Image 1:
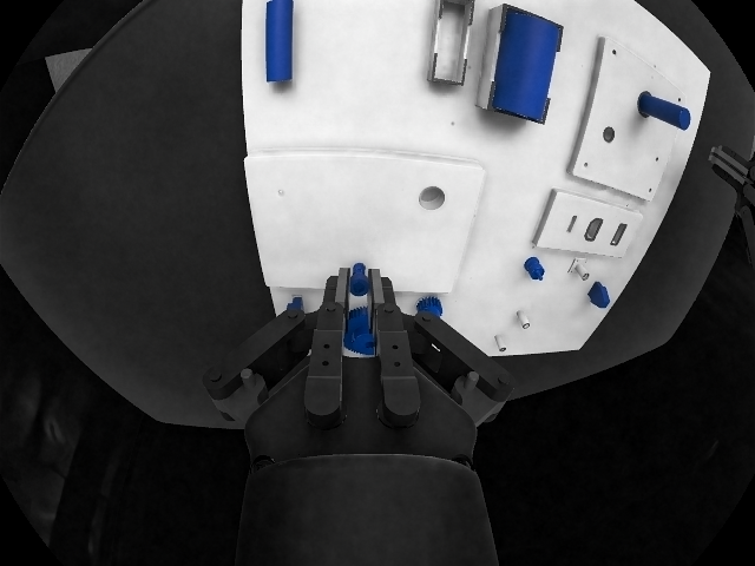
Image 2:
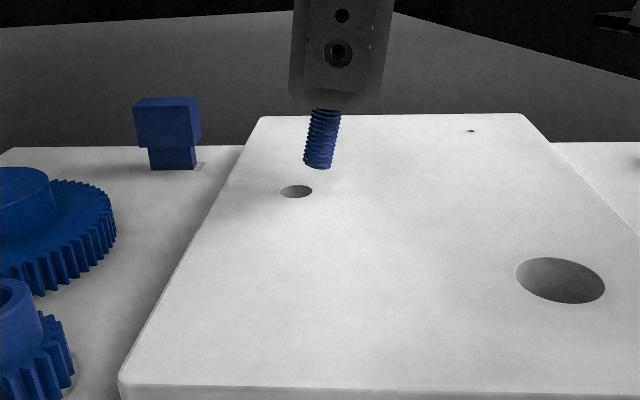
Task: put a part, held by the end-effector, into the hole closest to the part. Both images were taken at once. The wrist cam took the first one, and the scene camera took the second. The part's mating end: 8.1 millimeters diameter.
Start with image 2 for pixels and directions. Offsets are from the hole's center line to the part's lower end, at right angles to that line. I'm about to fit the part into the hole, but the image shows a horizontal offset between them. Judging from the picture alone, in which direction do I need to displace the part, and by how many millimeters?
Left, 6.1 mm.
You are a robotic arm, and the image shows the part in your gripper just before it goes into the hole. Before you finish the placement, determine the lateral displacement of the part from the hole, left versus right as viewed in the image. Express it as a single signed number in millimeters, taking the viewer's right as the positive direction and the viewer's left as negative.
+6.1 mm
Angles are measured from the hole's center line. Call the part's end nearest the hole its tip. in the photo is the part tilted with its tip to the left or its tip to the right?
left
